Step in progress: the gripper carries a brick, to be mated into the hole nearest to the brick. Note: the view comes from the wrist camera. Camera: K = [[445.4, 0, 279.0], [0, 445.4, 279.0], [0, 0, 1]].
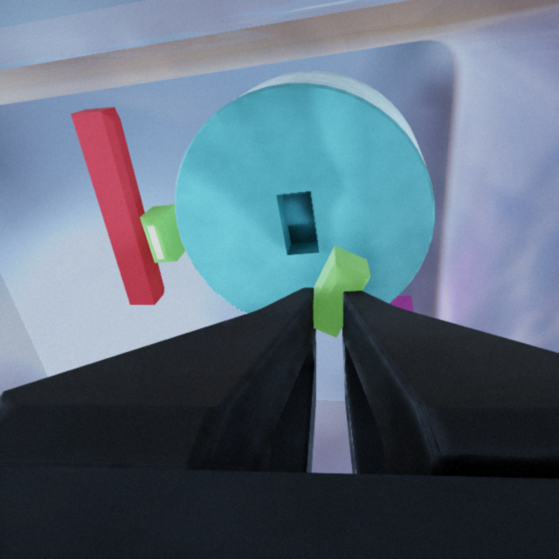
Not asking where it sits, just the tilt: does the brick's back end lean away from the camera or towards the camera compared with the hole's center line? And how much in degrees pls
towards, 7 degrees
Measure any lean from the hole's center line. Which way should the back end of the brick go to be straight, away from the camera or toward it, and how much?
Away from the camera, 7 degrees.
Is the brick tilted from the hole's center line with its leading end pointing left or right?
left
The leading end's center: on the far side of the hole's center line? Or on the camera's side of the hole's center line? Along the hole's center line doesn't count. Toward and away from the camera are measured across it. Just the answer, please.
far side
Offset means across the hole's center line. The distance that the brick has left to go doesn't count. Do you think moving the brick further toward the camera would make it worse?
No
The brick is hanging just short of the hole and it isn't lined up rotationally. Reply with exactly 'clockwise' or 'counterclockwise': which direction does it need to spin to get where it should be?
counterclockwise
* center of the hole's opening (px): [298, 224]
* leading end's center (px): [335, 282]
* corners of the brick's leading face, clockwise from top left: [334, 245], [366, 259], [335, 316], [305, 304]
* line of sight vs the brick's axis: 24 degrees
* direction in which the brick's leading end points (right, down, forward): [0.10, -0.40, 0.91]
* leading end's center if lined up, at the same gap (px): [289, 250]
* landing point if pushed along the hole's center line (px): [339, 253]
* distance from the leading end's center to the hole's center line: 13.0 mm
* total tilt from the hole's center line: 8 degrees
